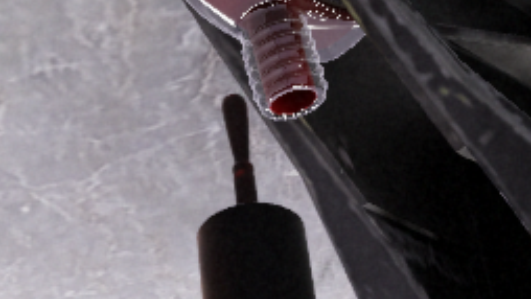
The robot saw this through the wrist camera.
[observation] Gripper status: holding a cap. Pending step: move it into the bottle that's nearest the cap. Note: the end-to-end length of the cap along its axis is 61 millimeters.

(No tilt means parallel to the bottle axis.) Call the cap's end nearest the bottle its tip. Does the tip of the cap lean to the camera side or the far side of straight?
It leans to the far side, by 14°.

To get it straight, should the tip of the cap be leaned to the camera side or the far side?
Lean it 14° to the camera side.

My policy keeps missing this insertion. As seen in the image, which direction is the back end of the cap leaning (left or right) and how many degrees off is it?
Left, 4 degrees

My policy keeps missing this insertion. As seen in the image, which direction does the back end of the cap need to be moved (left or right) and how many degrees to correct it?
Right, 4 degrees

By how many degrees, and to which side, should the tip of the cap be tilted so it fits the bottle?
4° to the left

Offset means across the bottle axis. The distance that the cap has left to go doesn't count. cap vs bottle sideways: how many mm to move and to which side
9 mm, right

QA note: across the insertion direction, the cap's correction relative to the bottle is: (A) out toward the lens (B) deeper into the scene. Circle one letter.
B

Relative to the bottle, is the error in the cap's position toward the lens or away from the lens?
Toward the lens

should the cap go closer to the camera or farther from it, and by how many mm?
farther from the camera, 8 mm
